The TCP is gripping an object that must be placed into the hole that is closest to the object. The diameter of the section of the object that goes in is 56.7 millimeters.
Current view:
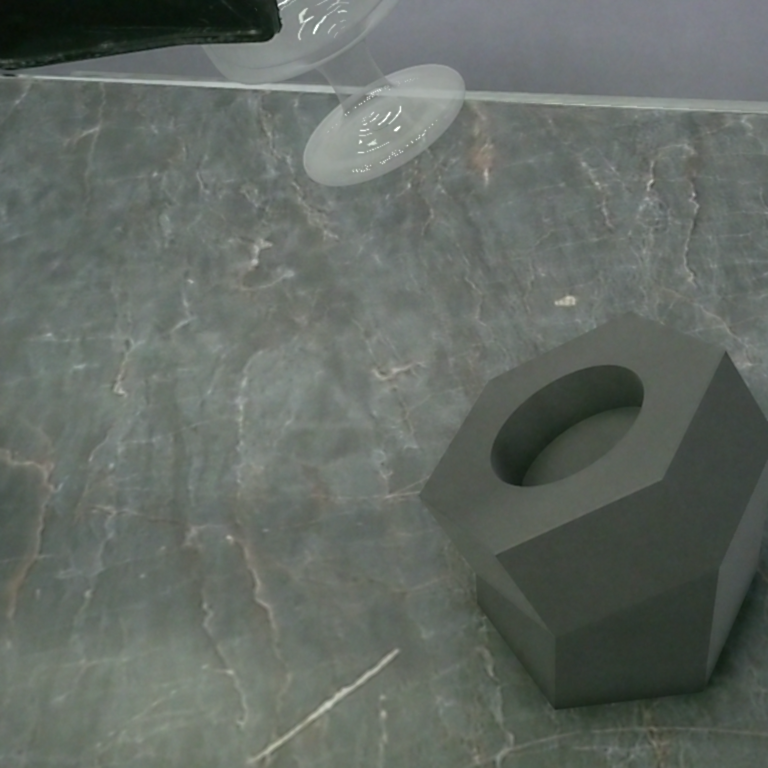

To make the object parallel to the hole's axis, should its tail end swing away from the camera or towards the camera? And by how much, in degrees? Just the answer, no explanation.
6 deg away

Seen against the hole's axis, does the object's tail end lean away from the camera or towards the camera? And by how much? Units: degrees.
6 deg towards

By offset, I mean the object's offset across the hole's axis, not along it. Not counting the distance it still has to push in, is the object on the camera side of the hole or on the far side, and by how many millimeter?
On the far side, 5 mm.

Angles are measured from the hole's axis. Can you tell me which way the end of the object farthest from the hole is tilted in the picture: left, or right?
Right

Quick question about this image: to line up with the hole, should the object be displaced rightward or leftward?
It should be displaced leftward.

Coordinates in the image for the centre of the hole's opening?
[565, 424]

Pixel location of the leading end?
[386, 130]

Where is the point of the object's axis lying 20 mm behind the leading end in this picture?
[356, 79]

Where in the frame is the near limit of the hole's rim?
[591, 464]

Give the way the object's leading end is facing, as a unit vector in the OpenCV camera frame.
[0.47, 0.70, 0.54]

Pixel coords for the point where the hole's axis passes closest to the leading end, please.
[377, 142]

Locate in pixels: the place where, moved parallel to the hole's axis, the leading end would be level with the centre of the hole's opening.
[572, 411]

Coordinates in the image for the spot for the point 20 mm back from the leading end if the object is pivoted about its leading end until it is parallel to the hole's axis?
[352, 78]
